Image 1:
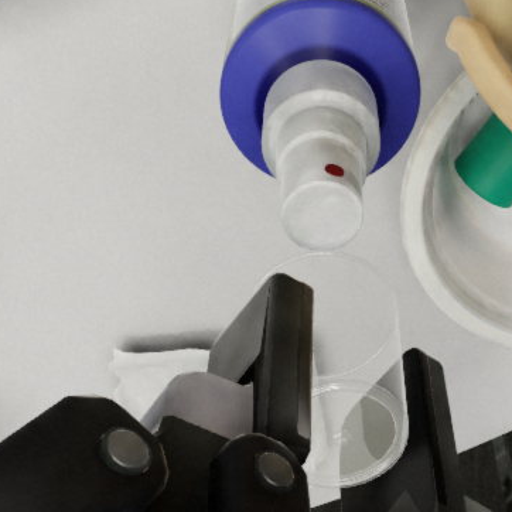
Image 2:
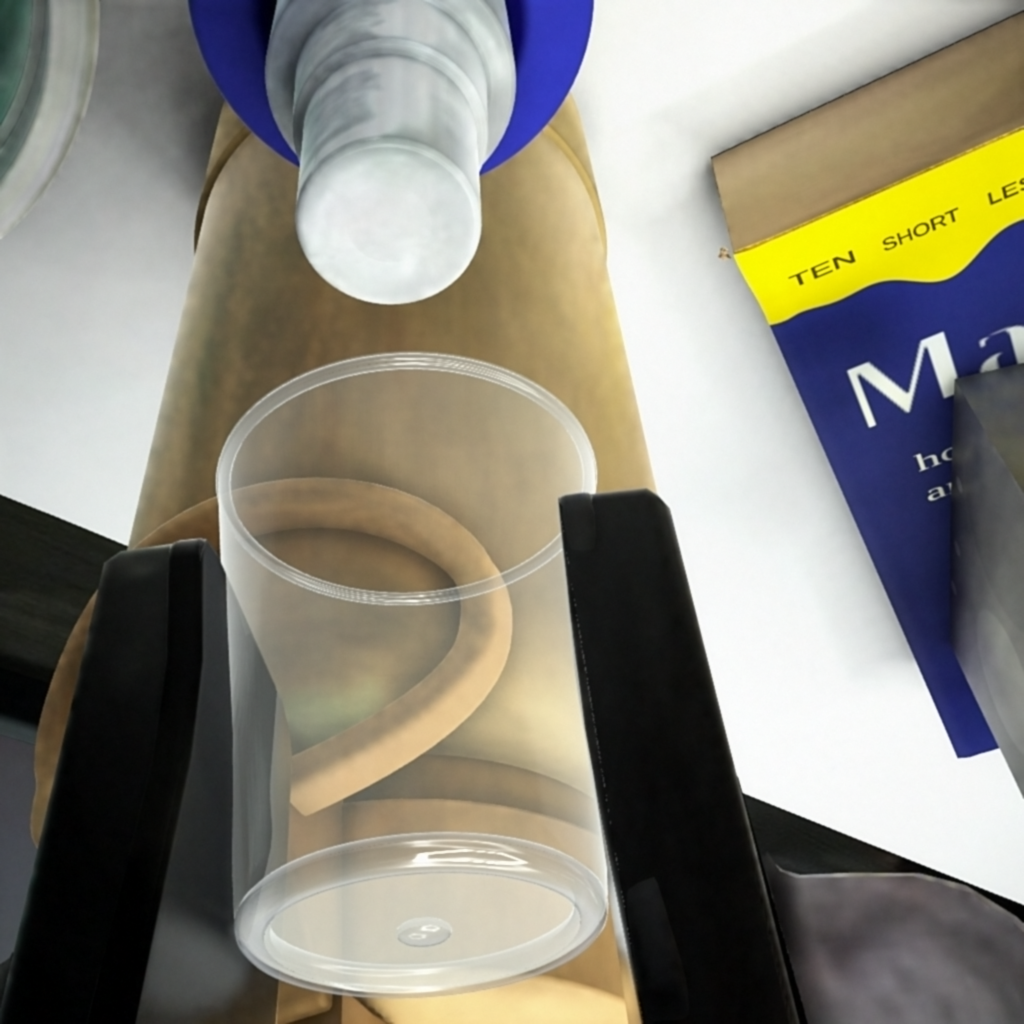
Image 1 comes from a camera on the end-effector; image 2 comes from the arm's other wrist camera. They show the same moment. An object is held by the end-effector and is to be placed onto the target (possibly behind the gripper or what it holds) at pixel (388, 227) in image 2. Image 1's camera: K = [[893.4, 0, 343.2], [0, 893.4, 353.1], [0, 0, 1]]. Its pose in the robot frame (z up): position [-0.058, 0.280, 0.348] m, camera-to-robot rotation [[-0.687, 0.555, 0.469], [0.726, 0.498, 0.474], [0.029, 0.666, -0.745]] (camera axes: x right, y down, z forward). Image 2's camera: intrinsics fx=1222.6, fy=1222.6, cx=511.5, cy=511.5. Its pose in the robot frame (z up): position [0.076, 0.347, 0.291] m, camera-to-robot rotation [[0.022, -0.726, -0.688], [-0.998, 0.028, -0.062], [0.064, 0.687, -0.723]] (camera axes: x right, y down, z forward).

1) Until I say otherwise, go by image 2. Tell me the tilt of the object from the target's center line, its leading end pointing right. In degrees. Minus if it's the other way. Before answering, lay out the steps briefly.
Leading end at [409, 488]
30 mm back along its center line: [422, 882]
If it were straight, that would be at [410, 852]
The difference has a component of 12.4 px right
At about 17.7 px/mm, that's 12.4 / 17.7 = 0.7 mm
Its rear end leans asin(0.7 / 30) = 1° that way, so its leading end points left
Answer: -1
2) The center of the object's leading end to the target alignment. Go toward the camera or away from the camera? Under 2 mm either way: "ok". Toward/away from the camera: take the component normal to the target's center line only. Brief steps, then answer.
Image 2: leading end at [409, 488], target at [388, 227]
Image 1: leading end at [321, 316], target at [322, 218]
Let g be the gap along the axis, d the offset away from image 2's camera, and s the offset to the right in image 2
s ≈ 1.8 mm
In image 2 it looks 18.6 mm out along the axis: 0.51 g + 0.86 d - 0.01 s = 18.6
In image 1 it looks 17.4 mm out along the axis: 0.55 g - 0.58 d - 0.6 s = 17.4
Solving: g = 34.7 mm, d = 1.1 mm
Answer: ok
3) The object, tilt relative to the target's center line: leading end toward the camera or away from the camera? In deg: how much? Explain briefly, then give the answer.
If it were straight, the object would be seen about 42° from end-on
It's seen about 50° from end-on
Its rear end leans 50 - 42 = 8° away from the camera, so its leading end points toward the camera
Answer: Toward, 8°
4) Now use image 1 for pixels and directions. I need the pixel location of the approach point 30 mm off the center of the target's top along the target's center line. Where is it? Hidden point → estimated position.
[323, 308]
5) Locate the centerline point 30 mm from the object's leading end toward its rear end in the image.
[337, 425]
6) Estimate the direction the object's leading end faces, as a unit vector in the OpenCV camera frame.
[-0.10, -0.58, 0.81]
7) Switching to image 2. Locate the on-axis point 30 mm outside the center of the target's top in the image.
[385, 433]
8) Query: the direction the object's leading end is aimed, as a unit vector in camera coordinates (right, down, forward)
[-0.08, -0.77, 0.63]
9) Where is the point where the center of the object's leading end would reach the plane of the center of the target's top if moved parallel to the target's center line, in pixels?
[407, 237]
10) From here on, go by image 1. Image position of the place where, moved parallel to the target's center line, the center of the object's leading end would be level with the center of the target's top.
[319, 210]
